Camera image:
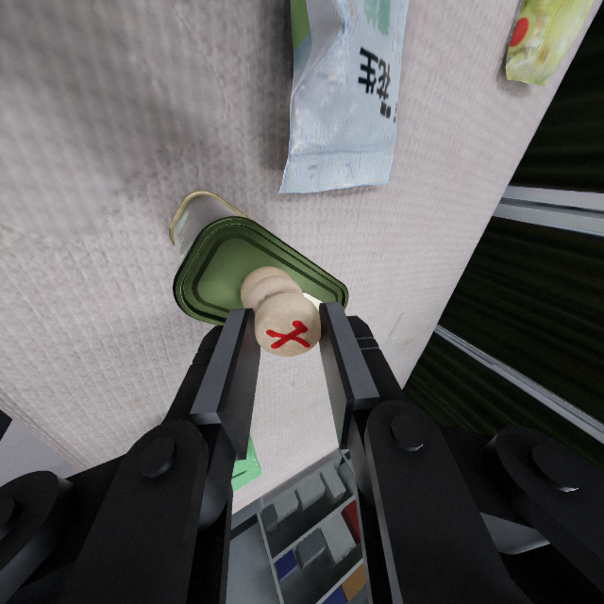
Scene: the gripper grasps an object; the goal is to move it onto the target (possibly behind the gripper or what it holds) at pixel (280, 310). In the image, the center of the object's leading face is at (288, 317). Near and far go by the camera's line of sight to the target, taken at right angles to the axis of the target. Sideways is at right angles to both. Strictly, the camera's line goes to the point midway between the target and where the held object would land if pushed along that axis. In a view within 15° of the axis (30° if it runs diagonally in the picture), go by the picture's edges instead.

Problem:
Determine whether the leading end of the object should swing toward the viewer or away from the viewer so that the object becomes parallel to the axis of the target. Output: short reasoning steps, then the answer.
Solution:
Leading end at (288, 317)
10 mm back along its center line: (288, 335)
If it were straight, that would be at (300, 333)
The difference has a component of 3.7 px toward the viewer
At about 1.89 px/mm, that's 3.7 / 1.89 = 2.0 mm
Its rear end leans asin(2.0 / 10) = 12° that way, so its leading end points away from the viewer
Answer: Toward

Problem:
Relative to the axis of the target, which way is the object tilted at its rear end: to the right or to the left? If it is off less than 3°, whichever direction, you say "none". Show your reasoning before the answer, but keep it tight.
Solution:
Leading end at (288, 317)
10 mm back along its center line: (288, 335)
If it were straight, that would be at (300, 333)
The difference has a component of 10.5 px to the left
At about 2.88 px/mm, that's 10.5 / 2.88 = 3.6 mm
Its rear end leans asin(3.6 / 10) = 21° that way, so its leading end points to the right
Answer: Left

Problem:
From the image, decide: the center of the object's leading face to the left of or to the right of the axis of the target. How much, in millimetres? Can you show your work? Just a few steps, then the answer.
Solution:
Leading end at (288, 317), target at (280, 310)
Gap along the axis ≈ 5.6 mm
Pushed straight on, it lands at (282, 309)
Its miss has a component of 1.6 px to the right
Scale that way ≈ 2.48 px/mm
Offset = 1.6 / 2.48 = 0.6 mm
Answer: 0.6 mm right

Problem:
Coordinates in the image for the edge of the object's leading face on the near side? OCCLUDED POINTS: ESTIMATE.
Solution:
(273, 294)

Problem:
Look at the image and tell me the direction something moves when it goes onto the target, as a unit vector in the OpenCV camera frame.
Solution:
[-0.48, -0.50, 0.73]

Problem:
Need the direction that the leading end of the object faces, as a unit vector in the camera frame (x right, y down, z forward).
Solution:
[-0.07, -0.56, 0.83]
